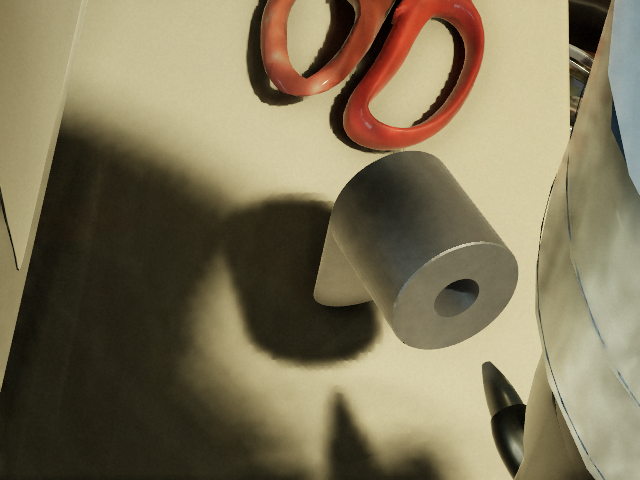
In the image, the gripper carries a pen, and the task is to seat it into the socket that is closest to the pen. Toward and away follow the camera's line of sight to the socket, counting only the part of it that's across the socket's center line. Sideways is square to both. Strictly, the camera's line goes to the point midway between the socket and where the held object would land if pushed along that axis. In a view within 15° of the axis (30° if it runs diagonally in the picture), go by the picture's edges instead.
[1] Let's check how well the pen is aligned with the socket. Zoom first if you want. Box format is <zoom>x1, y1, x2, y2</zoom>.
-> <zoom>320, 190, 610, 480</zoom>
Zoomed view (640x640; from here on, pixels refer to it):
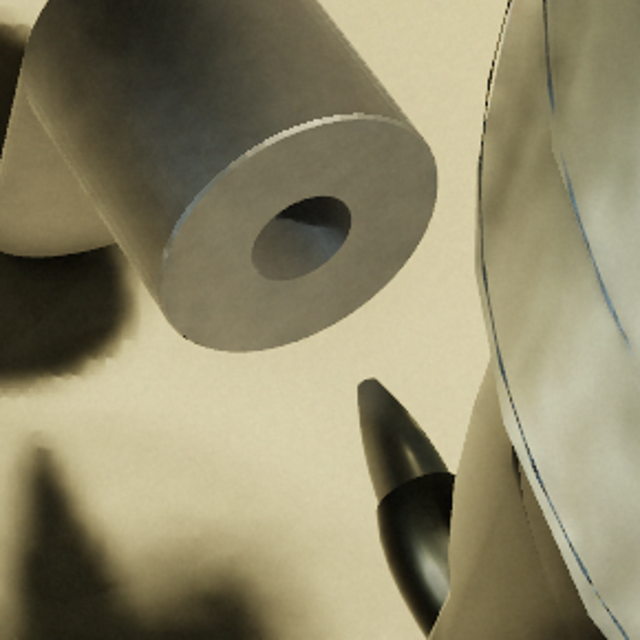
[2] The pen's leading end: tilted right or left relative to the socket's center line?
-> Right
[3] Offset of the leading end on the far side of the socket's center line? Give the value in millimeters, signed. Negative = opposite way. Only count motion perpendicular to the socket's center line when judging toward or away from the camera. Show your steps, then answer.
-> Leading end at (366, 382), socket at (301, 238)
Gap along the axis ≈ 19.1 mm
Pushed straight in, it lands at (293, 275)
Its miss has a component of 25.8 px away from the camera
Scale that way ≈ 4.9 px/mm
Offset = 25.8 / 4.9 = 5.3 mm
So: +5.3
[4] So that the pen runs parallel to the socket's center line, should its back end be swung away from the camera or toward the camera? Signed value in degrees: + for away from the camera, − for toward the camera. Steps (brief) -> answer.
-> If it were straight, the pen would be seen about 56° from end-on
It's seen about 62° from end-on
Its back end leans 62 - 56 = 6° away from the camera, so its leading end points toward the camera
So: -6
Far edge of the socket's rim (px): (320, 266)
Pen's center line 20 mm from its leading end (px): (429, 522)
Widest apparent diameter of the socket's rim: 113 px
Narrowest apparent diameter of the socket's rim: 68 px
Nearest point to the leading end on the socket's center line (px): (375, 344)
